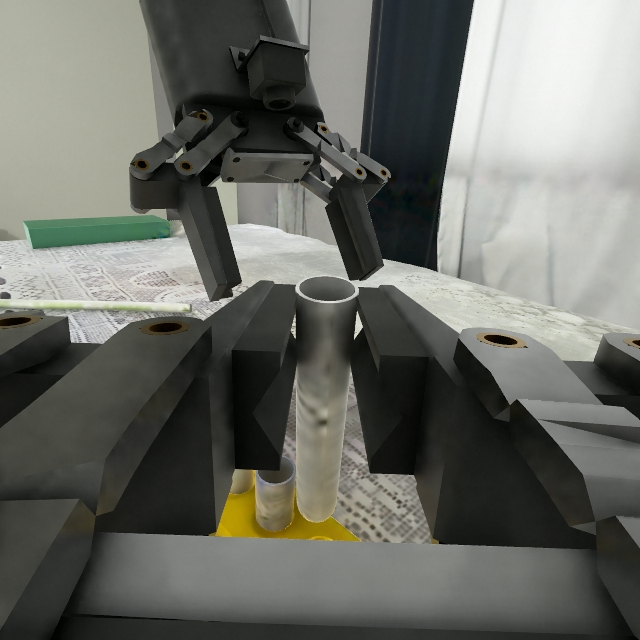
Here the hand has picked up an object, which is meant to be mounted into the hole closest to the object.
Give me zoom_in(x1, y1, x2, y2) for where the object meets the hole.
zoom_in(190, 390, 420, 620)
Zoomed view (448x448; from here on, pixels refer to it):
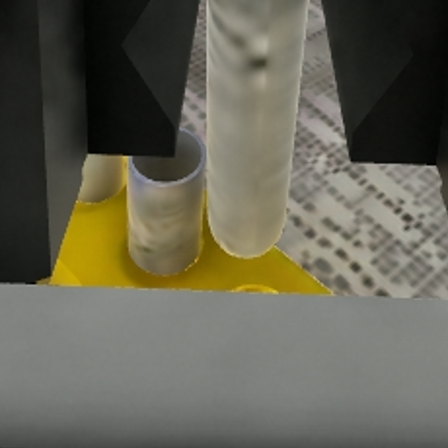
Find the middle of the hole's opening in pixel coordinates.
(254, 322)
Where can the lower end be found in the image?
(245, 230)
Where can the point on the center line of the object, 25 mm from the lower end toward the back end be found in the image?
(249, 151)
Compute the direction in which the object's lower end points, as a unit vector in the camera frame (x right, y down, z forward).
[-0.04, 0.86, 0.51]
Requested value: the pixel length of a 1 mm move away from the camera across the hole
4.7
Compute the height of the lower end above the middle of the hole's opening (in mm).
17.8 mm
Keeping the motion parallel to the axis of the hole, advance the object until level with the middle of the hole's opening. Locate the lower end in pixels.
(242, 290)
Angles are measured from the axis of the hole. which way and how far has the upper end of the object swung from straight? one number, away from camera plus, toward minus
-8°
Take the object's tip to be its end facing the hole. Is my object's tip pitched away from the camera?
Yes.
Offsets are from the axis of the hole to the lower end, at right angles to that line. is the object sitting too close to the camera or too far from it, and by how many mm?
too far from the camera, 6.7 mm
